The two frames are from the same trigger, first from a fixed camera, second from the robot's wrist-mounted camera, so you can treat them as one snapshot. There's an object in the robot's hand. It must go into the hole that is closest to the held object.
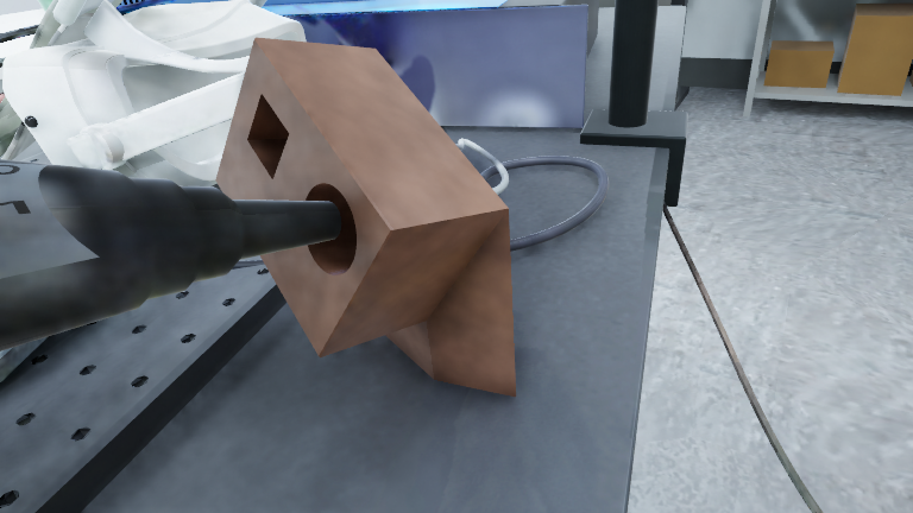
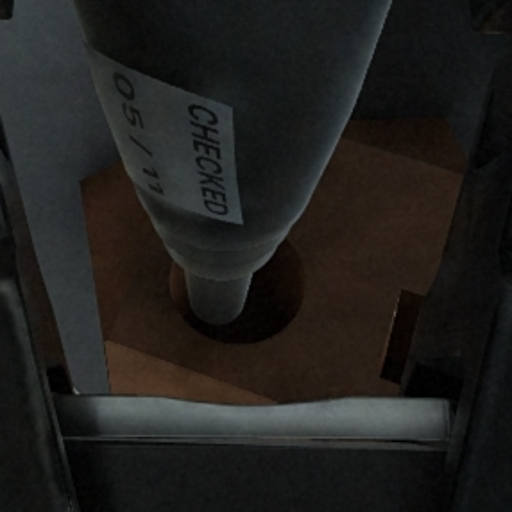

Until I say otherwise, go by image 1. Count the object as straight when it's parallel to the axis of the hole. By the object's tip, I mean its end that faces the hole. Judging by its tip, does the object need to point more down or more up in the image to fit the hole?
up
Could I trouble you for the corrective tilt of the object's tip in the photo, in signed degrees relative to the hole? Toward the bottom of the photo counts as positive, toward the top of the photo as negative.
-3°
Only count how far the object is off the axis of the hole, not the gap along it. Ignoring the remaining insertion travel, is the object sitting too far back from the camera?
No.
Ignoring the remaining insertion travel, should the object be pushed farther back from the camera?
Yes.
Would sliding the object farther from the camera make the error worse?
No
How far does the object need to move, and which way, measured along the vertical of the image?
2 mm toward the bottom
